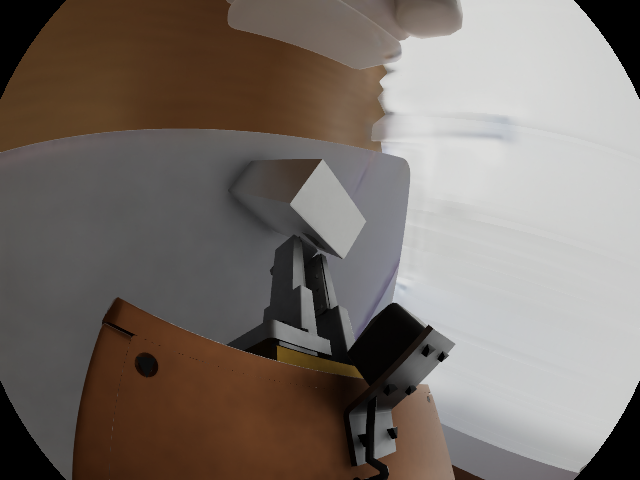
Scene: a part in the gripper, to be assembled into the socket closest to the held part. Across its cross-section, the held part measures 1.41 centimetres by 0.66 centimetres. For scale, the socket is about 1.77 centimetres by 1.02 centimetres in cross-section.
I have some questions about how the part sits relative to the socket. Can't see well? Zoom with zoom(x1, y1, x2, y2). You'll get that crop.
zoom(270, 190, 370, 290)
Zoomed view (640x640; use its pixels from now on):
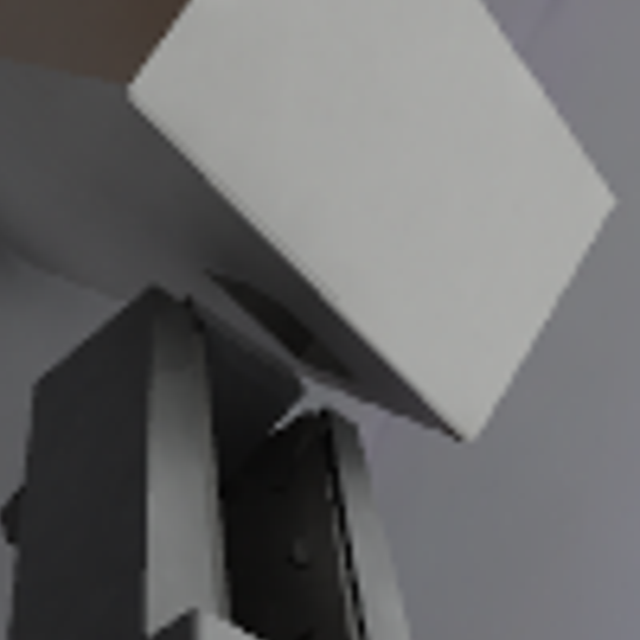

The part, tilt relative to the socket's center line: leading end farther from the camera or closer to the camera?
closer

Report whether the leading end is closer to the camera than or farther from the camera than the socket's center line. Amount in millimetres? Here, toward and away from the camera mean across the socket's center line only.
Can't tell exactly from this view: somewhere between 5.0 mm closer and 8.0 mm farther. A closer look or another angle would help.

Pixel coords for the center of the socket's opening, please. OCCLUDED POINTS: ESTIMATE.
(286, 329)

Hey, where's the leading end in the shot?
(251, 348)

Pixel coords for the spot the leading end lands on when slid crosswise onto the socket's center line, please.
(265, 361)

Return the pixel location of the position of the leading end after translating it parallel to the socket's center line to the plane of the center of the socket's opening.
(272, 316)

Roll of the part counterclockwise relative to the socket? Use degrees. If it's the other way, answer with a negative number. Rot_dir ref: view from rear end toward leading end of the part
+9

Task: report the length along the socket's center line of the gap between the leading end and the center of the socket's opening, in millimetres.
3.7 mm

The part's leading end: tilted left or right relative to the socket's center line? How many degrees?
right, 9°

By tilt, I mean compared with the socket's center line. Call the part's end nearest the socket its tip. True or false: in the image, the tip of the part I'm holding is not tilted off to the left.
True

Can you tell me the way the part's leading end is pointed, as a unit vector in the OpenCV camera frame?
[0.66, -0.74, -0.14]

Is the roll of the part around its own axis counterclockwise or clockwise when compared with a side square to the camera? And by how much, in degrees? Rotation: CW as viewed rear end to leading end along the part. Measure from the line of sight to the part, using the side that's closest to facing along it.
clockwise, 35°

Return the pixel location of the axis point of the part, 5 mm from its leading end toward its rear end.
(216, 388)
